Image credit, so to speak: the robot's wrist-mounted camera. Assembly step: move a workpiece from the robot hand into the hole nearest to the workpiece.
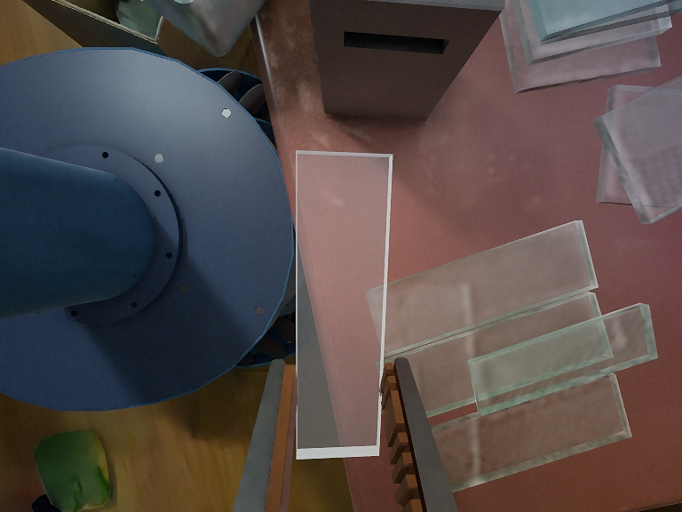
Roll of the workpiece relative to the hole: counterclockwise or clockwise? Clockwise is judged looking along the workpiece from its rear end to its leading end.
Clockwise

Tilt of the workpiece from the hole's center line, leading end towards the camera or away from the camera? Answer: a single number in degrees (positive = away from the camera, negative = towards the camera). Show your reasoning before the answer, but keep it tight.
If it were straight, the workpiece would be seen about 72° from end-on
It's seen about 77° from end-on
Its rear end leans 77 - 72 = 5° away from the camera, so its leading end points towards the camera
Final answer: -5

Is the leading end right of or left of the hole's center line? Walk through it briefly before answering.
Leading end at [344, 154], hole at [394, 43]
Gap along the axis ≈ 30.9 mm
Pushed straight in, it lands at [353, 40]
Its miss has a component of 41.5 px left
Scale that way ≈ 3.62 px/mm
Offset = 41.5 / 3.62 = 11.5 mm
Final answer: Left

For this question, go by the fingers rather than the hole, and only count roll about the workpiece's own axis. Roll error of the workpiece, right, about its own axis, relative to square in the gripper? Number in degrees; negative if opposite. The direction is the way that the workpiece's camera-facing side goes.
+1

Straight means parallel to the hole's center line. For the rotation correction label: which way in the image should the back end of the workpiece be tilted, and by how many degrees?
Left, 3°

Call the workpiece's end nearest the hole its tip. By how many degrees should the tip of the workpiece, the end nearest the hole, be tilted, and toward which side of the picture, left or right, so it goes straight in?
3° to the right

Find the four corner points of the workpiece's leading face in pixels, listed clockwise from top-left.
[295, 150], [392, 154], [389, 157], [297, 153]

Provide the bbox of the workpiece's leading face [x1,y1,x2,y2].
[295, 150, 392, 157]

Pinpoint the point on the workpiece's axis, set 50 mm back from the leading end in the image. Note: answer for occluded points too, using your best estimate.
[340, 322]

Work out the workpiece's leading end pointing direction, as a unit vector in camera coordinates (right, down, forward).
[0.02, -0.99, -0.14]

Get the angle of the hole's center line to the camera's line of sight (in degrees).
55°
